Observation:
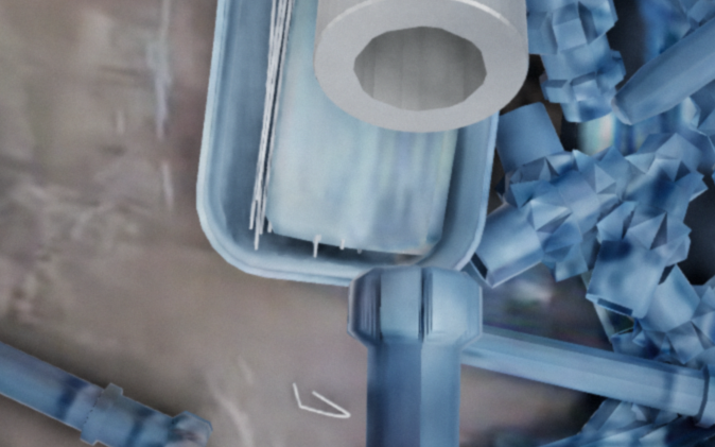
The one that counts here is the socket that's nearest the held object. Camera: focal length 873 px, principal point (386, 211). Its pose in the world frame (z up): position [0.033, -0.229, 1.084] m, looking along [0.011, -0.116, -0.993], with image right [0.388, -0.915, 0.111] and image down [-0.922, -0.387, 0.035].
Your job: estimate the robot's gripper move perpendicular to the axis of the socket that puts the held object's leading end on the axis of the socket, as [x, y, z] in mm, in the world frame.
[-0.1, -0.1, -0.2]

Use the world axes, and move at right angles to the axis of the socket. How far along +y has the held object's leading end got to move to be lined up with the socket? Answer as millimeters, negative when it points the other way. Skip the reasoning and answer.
-0.1

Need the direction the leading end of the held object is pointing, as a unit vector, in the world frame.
[0.91, 0.32, -0.28]

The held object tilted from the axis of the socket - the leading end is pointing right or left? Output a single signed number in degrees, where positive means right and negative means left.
0.2

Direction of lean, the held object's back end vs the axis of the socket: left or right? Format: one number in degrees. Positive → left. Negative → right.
0.2

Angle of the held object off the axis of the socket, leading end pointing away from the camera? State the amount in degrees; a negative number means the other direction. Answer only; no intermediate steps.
-15.3

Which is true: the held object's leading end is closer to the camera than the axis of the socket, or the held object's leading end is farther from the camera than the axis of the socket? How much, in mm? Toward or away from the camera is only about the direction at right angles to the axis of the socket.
0.3 mm closer

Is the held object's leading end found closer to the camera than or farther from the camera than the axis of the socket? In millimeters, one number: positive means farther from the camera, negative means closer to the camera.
-0.3

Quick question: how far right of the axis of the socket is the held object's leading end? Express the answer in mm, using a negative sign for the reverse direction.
0.0

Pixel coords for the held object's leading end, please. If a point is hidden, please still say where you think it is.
(415, 275)

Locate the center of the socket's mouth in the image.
(420, 71)

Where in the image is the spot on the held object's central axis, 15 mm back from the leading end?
(413, 388)

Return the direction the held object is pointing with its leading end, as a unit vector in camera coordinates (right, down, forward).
[0.03, -0.97, 0.25]

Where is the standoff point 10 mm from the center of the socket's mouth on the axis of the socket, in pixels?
(419, 124)

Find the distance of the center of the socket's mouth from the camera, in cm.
13.8 cm

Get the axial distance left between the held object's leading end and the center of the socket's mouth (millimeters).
35.2

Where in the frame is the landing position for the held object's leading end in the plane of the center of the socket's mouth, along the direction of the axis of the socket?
(419, 70)
